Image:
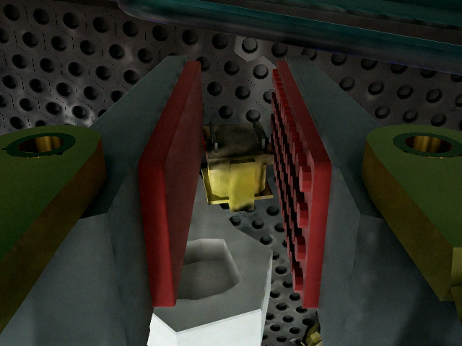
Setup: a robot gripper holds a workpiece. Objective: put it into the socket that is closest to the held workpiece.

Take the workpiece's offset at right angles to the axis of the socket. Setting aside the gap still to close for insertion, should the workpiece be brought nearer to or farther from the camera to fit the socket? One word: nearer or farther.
farther
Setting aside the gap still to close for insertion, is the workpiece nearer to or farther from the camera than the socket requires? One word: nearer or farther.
nearer
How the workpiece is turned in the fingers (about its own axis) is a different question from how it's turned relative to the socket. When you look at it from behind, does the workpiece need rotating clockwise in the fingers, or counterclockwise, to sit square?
clockwise
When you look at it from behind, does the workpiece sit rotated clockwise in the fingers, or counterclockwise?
counterclockwise
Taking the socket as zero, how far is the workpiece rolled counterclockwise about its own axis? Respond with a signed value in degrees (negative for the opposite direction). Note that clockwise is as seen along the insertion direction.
-9.0
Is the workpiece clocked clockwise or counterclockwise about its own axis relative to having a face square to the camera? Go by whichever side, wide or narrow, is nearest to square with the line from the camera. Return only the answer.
Counterclockwise
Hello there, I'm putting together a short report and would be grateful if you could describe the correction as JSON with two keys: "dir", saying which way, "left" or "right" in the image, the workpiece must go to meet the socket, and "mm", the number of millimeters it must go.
{"dir": "left", "mm": 10.5}
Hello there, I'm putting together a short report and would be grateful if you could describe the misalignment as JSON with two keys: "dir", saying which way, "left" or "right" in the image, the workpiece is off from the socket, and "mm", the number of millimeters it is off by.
{"dir": "right", "mm": 10.5}
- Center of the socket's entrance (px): [199, 266]
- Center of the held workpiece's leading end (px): [235, 188]
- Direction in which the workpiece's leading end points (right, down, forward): [0.00, 0.83, 0.56]
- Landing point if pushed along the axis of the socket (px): [236, 279]
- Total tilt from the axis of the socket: 0.6°
